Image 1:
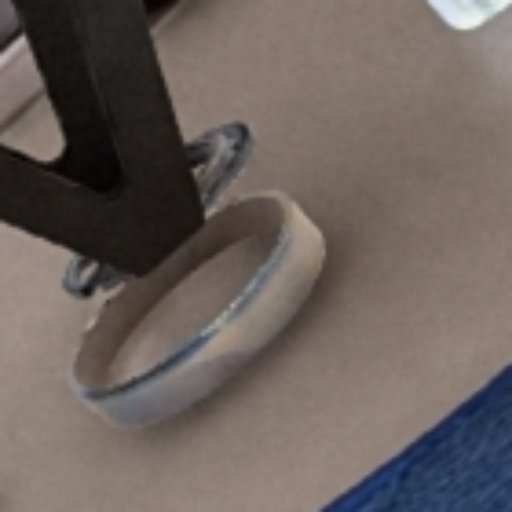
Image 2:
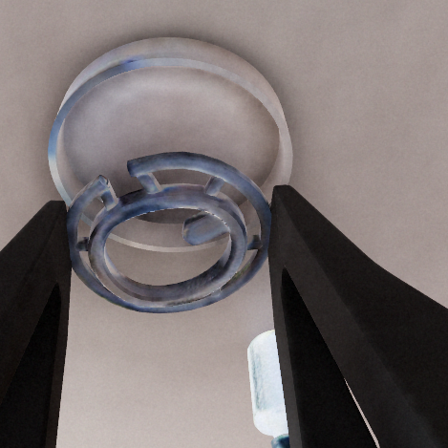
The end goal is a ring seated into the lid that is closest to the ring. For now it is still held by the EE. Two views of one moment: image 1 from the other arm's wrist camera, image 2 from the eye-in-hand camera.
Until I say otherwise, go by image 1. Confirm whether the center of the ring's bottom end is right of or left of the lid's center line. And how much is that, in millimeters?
right, 7 mm

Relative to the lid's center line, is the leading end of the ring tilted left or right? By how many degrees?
right, 1.2°

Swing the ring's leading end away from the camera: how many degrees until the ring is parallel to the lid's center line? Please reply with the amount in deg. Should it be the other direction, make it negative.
+3.1

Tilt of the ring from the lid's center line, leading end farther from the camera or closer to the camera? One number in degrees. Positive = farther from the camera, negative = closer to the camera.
-3.1

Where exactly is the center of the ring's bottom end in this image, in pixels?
(162, 217)

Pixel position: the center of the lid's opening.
(176, 293)

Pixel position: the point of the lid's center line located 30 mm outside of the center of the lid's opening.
(62, 177)

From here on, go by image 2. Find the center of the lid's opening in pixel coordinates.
(169, 166)

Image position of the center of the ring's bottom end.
(164, 236)

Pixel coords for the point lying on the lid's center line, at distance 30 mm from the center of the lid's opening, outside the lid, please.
(162, 282)

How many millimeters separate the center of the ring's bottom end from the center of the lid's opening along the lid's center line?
12 mm

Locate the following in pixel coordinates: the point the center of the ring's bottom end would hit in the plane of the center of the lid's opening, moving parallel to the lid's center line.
(167, 193)

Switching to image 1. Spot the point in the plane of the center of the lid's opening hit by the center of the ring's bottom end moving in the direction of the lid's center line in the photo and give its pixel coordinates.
(208, 265)
